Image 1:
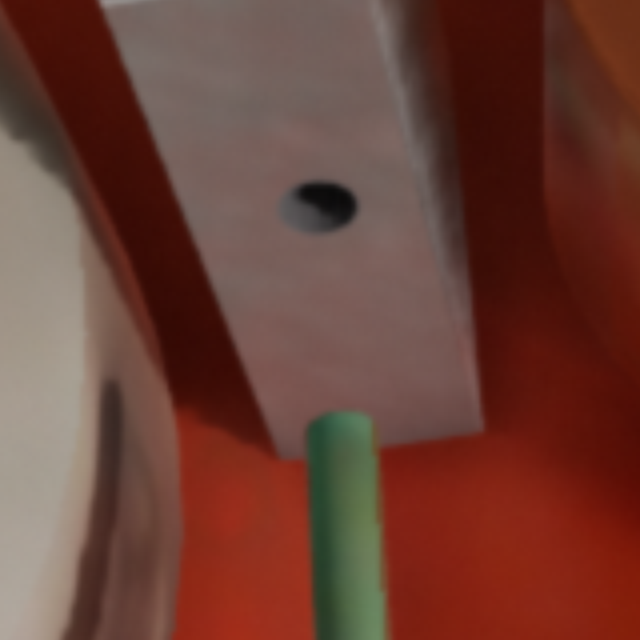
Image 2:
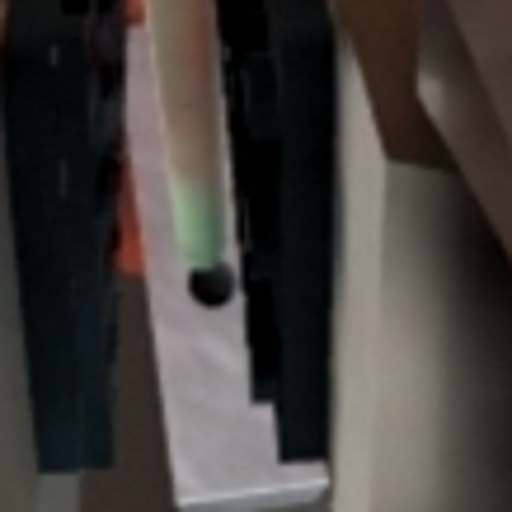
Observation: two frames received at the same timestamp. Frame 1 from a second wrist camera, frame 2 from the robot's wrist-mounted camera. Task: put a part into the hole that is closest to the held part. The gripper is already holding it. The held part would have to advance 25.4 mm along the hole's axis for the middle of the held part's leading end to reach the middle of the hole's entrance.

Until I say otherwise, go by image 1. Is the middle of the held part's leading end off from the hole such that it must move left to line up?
yes

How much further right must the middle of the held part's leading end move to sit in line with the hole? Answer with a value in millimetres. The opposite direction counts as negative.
-1.0

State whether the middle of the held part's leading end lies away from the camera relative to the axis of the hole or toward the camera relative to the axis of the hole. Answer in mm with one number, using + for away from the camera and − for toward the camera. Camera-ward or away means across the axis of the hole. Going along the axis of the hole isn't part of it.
+0.4

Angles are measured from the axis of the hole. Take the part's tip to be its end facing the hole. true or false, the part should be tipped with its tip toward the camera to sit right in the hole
false

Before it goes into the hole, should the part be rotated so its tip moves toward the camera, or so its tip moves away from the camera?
It should be rotated so its tip moves away from the camera.
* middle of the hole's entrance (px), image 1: (318, 207)
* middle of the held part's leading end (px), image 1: (340, 427)
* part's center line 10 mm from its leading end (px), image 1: (346, 524)
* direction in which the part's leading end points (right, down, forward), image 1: [-0.02, -0.89, 0.45]
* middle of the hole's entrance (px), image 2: (212, 283)
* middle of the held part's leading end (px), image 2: (201, 244)
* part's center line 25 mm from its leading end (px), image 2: (196, 187)
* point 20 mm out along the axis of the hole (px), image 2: (209, 255)
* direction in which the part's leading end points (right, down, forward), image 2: [0.04, 0.35, 0.93]
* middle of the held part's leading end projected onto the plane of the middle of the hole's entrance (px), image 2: (205, 280)
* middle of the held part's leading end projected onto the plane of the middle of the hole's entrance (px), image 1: (329, 209)
